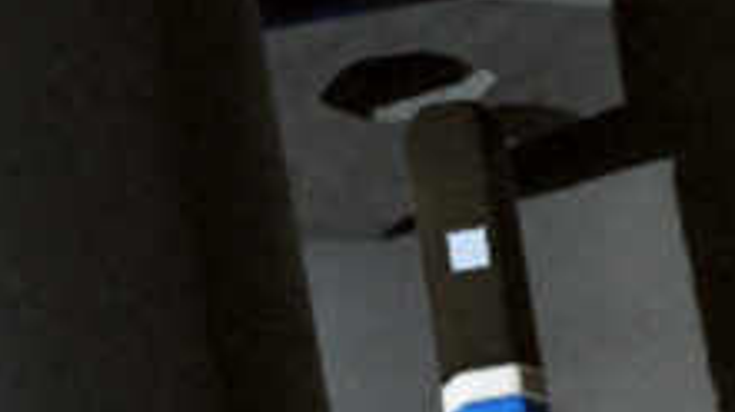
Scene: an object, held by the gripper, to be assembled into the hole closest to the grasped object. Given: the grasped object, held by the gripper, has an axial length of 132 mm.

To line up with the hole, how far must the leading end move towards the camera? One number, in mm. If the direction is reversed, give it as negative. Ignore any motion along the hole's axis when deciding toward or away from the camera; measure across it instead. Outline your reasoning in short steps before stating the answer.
Leading end at (449, 108), hole at (407, 87)
Gap along the axis ≈ 1.5 mm
Pushed straight in, it lands at (447, 91)
Its miss has a component of 8.1 px farther from the camera
Scale that way ≈ 4.97 px/mm
Offset = 8.1 / 4.97 = 1.6 mm
Final answer: 1.6
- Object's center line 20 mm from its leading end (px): (487, 344)
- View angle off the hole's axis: 67°
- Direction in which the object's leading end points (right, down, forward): [-0.18, -0.95, 0.24]
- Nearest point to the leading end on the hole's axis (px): (409, 105)
